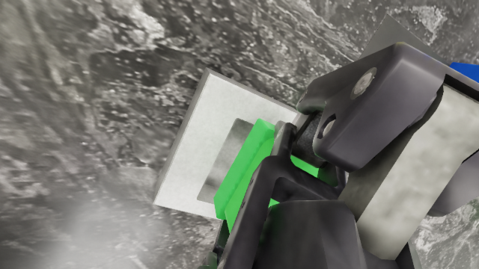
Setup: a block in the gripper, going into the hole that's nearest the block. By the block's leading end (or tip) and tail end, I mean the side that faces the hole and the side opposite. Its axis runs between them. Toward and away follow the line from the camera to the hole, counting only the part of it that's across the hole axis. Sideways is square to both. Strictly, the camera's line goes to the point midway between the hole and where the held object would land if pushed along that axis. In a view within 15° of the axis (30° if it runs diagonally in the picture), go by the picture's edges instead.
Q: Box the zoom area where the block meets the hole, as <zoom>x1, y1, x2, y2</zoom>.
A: <zoom>150, 30, 370, 250</zoom>
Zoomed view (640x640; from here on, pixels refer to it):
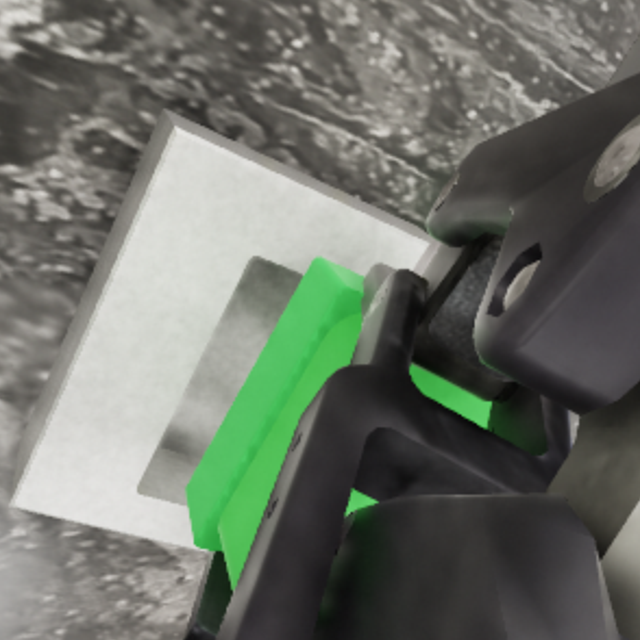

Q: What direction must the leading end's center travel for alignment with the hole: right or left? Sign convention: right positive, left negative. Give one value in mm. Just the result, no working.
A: -10.7

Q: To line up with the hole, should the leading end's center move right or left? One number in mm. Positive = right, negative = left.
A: -10.7

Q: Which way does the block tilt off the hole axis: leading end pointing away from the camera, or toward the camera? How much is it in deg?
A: 1 degree toward

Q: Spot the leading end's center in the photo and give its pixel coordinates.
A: (305,401)

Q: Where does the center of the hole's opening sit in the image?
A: (254,400)

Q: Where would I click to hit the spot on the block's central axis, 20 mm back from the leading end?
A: (332,452)

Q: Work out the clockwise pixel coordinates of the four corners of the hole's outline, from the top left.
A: (252,253), (378,305), (256,524), (134,493)

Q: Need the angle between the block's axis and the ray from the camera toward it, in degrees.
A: 35

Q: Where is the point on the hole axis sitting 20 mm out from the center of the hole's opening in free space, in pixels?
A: (273,449)

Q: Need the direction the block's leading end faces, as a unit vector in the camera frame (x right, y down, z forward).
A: [-0.21, -0.39, 0.90]

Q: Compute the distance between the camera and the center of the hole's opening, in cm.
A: 16.7 cm

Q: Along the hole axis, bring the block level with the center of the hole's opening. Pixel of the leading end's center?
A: (297,385)
